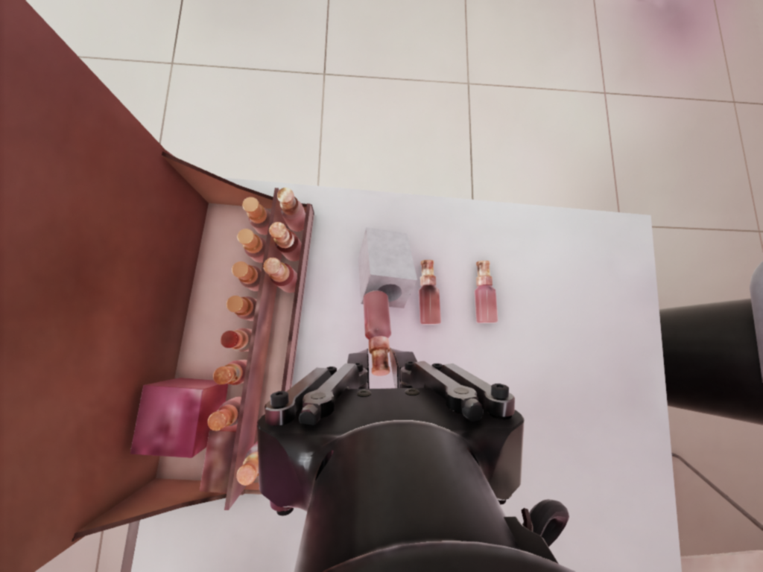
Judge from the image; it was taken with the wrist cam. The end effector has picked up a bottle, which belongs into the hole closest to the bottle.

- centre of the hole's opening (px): (389,293)
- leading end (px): (375,296)
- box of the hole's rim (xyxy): [376, 284, 401, 301]
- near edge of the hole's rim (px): (388,284)
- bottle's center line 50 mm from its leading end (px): (380,359)
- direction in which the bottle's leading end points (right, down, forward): [-0.07, -0.84, 0.54]
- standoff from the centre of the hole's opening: 4 mm
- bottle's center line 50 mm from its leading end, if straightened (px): (381,353)
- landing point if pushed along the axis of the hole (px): (375,292)
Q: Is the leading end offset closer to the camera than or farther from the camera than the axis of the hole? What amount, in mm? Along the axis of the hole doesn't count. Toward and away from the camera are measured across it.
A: closer, 3 mm
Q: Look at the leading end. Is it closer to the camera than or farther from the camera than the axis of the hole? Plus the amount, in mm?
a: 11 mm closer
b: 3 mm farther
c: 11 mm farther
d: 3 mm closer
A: d
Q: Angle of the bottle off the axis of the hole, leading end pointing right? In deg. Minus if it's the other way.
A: +1.5
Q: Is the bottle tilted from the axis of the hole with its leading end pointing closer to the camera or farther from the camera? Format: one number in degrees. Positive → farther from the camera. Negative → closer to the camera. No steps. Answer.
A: -10.6
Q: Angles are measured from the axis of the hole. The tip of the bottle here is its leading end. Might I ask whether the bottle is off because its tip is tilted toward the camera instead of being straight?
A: Yes
